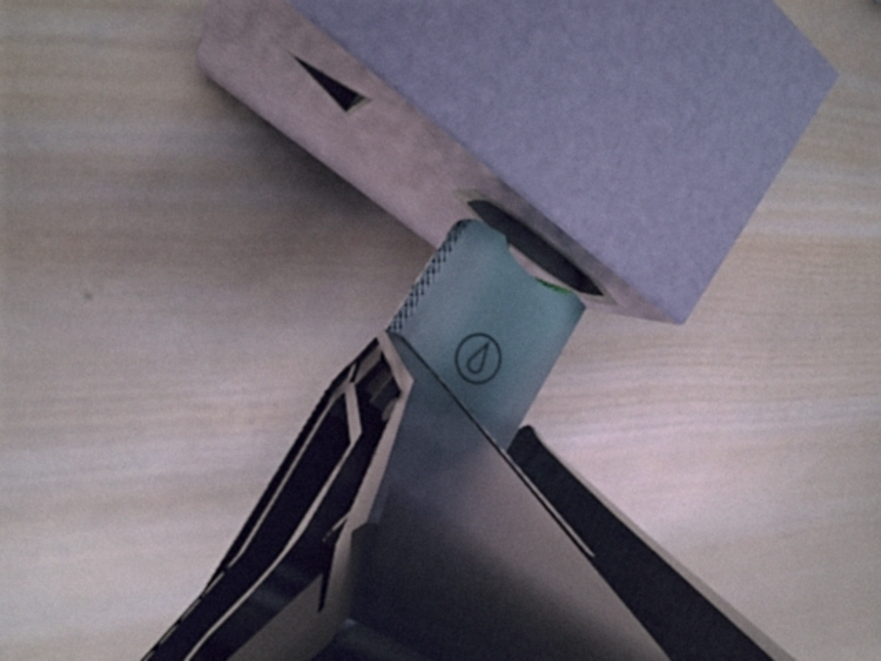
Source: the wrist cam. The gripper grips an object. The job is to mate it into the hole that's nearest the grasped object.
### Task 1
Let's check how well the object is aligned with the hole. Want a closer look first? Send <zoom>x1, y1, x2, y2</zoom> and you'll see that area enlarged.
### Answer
<zoom>380, 160, 670, 450</zoom>
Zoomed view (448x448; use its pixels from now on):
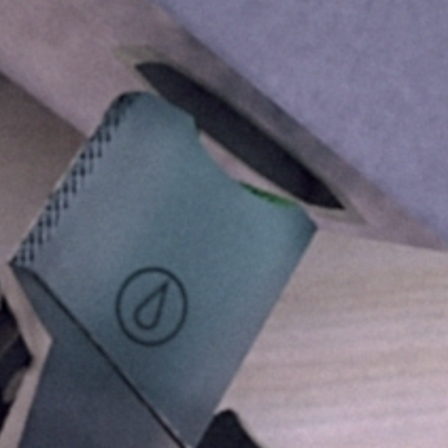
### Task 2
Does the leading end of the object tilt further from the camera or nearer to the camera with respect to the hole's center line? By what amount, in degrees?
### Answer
5° further
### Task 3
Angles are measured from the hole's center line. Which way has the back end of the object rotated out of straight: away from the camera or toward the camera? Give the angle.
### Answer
Toward the camera, 5°
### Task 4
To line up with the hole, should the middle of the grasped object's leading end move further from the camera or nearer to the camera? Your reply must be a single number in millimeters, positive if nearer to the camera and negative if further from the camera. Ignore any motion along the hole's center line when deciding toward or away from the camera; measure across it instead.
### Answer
-1.6
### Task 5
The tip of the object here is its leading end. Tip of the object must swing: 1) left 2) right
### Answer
2
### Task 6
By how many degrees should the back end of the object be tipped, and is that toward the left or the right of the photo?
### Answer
2°, toward the left.
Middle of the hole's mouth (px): (240, 138)
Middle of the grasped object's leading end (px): (216, 163)
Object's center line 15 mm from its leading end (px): (140, 289)
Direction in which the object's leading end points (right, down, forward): [0.52, -0.84, 0.18]
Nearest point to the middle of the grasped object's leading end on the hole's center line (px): (219, 169)
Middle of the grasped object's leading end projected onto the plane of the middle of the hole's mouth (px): (237, 131)
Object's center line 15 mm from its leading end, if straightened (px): (135, 288)
